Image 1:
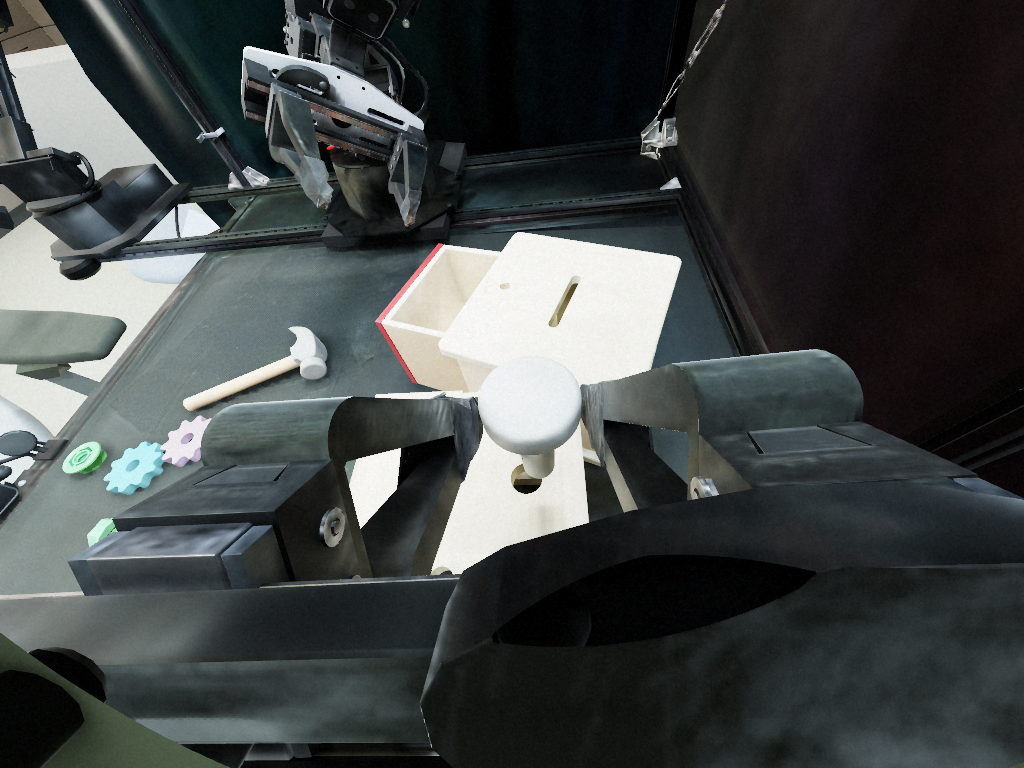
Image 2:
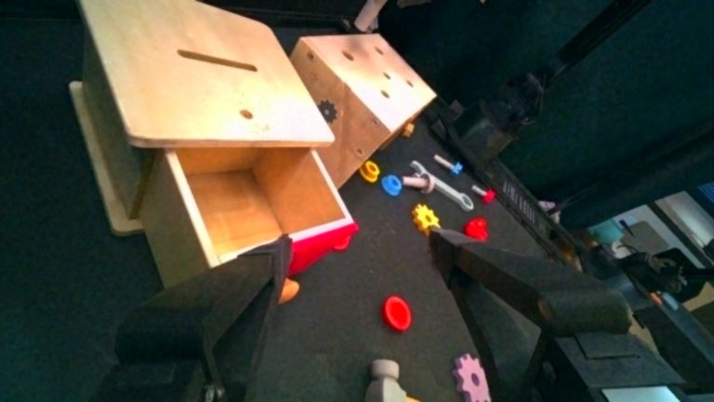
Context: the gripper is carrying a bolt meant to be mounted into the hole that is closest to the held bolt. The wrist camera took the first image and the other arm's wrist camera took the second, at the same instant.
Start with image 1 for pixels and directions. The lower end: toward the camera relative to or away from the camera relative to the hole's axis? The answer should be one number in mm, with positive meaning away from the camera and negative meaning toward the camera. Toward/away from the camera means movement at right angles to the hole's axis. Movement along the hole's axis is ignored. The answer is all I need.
-6

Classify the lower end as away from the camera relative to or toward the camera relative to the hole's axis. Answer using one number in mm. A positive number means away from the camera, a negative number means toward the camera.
-6
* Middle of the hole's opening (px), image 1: (526, 478)
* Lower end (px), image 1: (539, 464)
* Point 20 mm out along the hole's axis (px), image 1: (522, 462)
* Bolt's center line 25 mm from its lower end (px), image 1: (535, 438)
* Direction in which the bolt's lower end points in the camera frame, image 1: [0.12, 0.58, 0.81]
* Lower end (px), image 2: (359, 27)
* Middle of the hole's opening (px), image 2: (347, 55)
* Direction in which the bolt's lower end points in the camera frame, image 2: [-0.58, 0.53, 0.62]
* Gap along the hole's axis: 28 mm
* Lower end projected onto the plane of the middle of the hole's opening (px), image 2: (344, 49)
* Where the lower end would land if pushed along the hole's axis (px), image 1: (542, 485)
